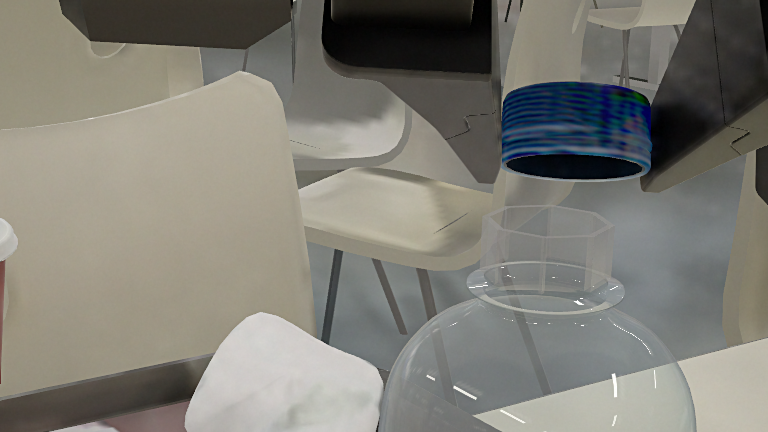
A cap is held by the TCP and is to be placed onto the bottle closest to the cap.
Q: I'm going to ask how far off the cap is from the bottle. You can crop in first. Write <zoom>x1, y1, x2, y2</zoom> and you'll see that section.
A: <zoom>430, 0, 730, 300</zoom>
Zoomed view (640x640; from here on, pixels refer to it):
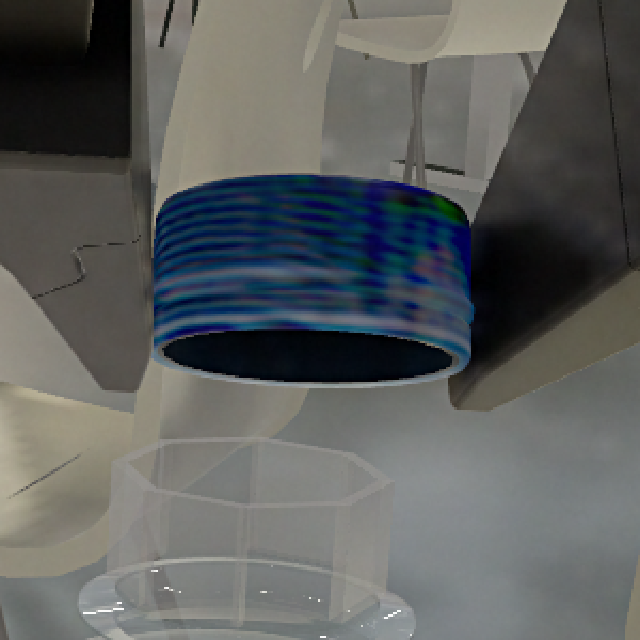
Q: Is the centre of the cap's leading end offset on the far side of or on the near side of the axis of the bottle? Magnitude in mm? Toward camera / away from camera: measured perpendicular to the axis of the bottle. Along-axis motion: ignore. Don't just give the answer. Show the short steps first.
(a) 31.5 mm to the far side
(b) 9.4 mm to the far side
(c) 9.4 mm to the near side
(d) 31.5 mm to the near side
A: Lower end at [306, 359], bottle at [251, 470]
Gap along the axis ≈ 9.4 mm
Pushed straight on, it lands at [300, 450]
Its miss has a component of 23.8 px to the far side
Scale that way ≈ 2.54 px/mm
Offset = 23.8 / 2.54 = 9.4 mm
=> b
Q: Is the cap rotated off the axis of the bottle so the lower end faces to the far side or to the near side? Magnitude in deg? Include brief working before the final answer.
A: If it were straight, the cap would be seen about 77° from end-on
It's seen about 101° from end-on
Its back end leans 101 - 77 = 24° to the far side, so its lower end points to the near side
=> 24° to the near side
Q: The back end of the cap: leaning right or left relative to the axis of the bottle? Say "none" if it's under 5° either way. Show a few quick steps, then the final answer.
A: Lower end at [306, 359]
10 mm back along its center line: [310, 262]
If it were straight, that would be at [313, 262]
The difference has a component of 2.5 px left
At about 10.05 px/mm, that's 2.5 / 10.05 = 0.2 mm
Its back end leans asin(0.2 / 10) = 1° that way, so its lower end points right
=> none
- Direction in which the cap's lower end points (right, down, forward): [-0.06, 0.99, -0.14]
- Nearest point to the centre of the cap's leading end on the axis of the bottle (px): [257, 378]
